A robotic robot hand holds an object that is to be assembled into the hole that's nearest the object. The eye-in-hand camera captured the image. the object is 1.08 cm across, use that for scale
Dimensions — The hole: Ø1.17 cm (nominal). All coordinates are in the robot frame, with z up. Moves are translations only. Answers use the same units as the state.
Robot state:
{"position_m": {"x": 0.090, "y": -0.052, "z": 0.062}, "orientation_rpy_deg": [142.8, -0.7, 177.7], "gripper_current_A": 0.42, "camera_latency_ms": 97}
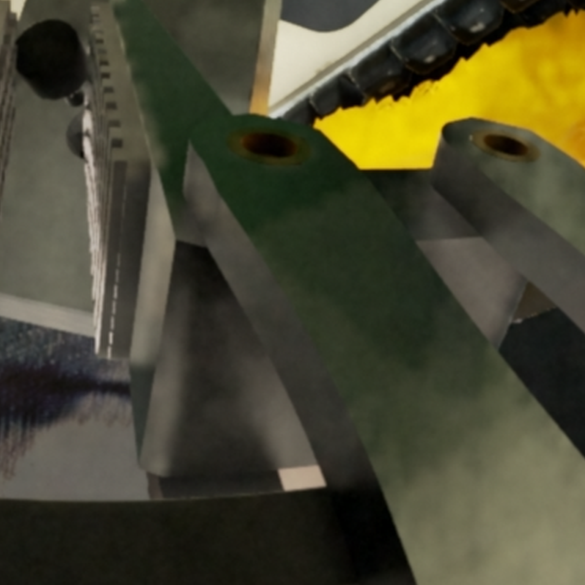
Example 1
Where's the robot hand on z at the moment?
0.062 m
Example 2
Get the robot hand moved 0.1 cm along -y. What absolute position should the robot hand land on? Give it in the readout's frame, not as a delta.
{"x": 0.090, "y": -0.053, "z": 0.062}
